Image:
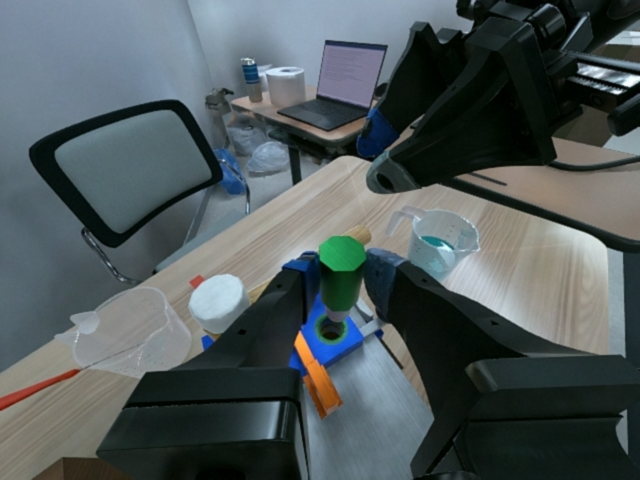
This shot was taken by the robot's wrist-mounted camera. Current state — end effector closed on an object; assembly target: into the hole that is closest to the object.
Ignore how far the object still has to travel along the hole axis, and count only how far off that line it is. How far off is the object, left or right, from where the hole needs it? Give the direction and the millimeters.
4 mm right
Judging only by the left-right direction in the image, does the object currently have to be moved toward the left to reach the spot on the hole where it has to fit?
Yes
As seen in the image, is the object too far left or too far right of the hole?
Too far right
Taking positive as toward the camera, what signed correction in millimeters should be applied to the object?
-3 mm
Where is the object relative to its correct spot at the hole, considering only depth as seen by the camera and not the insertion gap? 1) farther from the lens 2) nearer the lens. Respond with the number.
2
